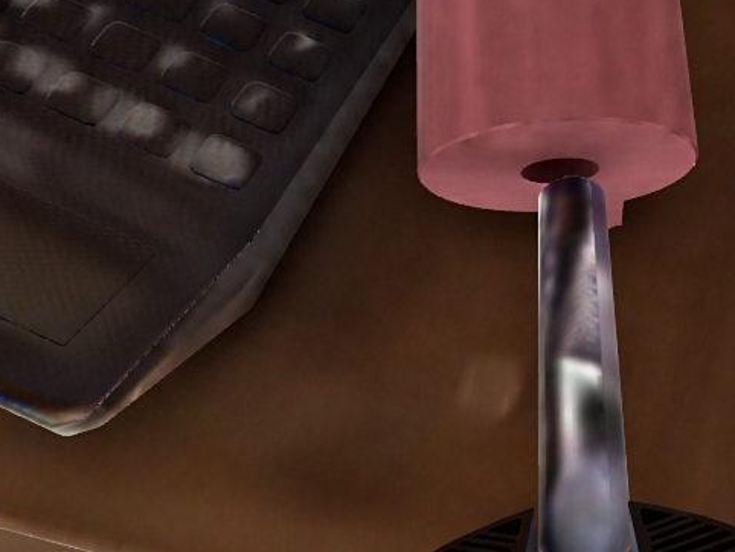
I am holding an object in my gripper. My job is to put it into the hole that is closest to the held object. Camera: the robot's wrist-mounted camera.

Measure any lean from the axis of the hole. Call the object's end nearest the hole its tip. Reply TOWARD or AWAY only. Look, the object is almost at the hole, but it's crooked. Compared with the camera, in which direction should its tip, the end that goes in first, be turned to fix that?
TOWARD

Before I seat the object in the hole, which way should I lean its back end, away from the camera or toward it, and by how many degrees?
Away from the camera, by 21.0 degrees.

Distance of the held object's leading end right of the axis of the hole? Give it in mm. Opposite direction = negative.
2.0

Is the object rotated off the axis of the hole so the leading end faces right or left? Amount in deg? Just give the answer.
Right, 1.3°

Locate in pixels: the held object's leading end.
[571, 188]

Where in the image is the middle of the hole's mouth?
[560, 171]

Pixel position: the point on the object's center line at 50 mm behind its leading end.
[581, 431]

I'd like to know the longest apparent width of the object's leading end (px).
56 px

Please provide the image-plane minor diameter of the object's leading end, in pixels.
35 px

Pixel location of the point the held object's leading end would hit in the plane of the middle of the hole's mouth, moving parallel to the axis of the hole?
[570, 167]

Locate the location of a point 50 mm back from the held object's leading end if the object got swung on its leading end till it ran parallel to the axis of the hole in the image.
[589, 459]

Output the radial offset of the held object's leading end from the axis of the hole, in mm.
2.7 mm
